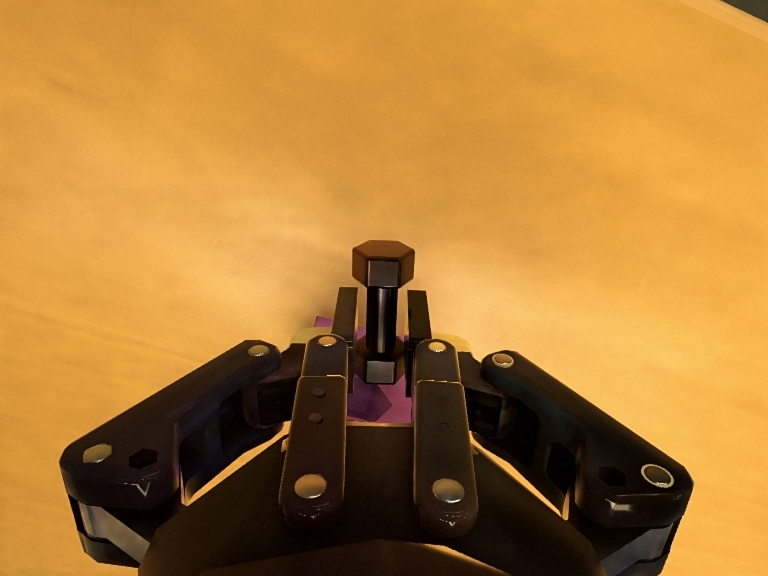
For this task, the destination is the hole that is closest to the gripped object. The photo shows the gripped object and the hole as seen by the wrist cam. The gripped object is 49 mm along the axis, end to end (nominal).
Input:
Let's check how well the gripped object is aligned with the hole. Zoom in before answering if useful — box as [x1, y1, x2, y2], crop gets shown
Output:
[250, 210, 540, 500]
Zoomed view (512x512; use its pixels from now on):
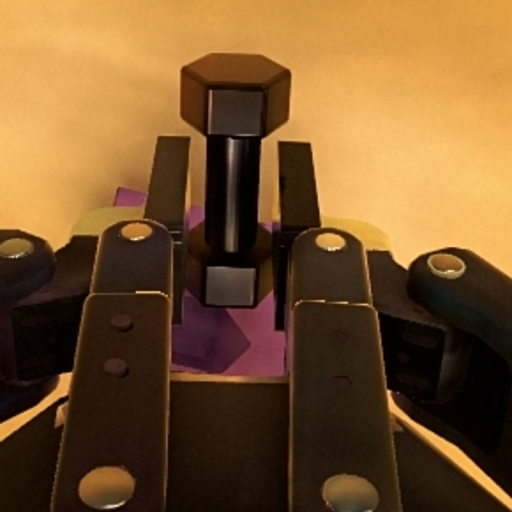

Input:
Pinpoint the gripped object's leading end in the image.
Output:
(228, 287)

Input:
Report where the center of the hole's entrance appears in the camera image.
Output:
(191, 330)

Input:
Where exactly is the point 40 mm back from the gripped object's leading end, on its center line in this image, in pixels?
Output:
(234, 111)

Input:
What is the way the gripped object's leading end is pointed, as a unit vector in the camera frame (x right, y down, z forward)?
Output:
[-0.03, 0.92, 0.40]

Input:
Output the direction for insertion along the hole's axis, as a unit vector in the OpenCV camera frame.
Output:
[-0.28, 0.87, 0.41]

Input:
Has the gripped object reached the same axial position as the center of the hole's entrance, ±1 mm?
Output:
no

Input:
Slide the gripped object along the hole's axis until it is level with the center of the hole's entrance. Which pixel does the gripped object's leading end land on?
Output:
(211, 338)

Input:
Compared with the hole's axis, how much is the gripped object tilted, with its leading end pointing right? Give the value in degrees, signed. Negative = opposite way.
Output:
15

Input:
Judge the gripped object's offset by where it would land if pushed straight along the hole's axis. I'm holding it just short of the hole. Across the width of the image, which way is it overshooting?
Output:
To the right.

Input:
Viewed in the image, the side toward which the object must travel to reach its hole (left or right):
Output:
Left
